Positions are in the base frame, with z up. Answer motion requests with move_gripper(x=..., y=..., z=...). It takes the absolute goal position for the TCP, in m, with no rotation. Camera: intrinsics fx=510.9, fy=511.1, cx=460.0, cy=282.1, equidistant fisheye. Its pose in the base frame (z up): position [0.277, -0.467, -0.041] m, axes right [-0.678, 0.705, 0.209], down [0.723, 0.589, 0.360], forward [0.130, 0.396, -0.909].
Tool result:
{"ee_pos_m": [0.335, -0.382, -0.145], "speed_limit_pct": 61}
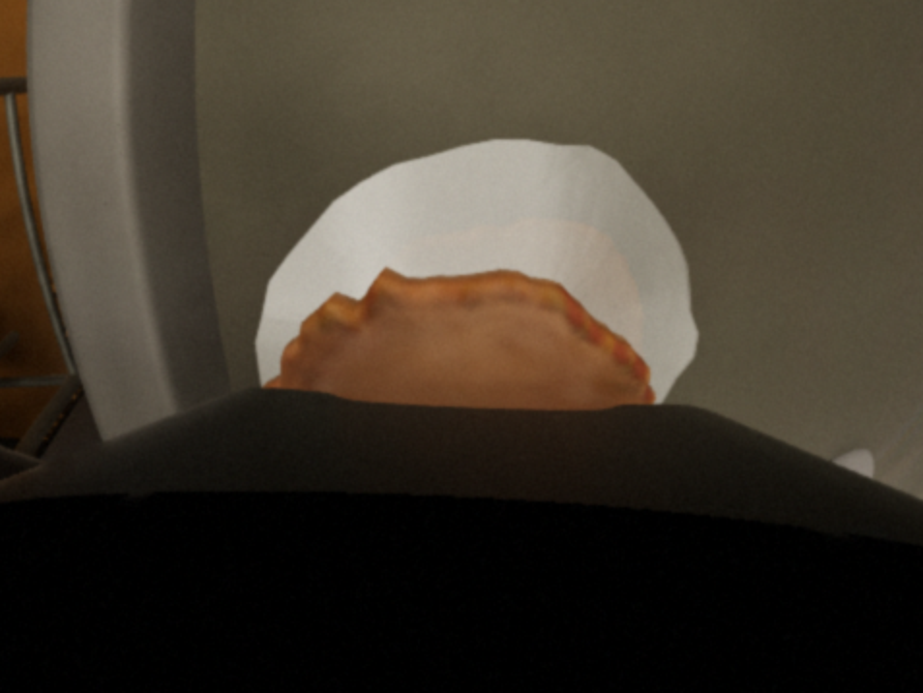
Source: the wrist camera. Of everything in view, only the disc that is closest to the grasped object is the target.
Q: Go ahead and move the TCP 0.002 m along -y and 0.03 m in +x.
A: move_gripper(x=0.365, y=-0.384, z=-0.145)
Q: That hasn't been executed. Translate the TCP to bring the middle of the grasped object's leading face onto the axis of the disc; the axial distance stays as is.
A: move_gripper(x=0.325, y=-0.368, z=-0.145)
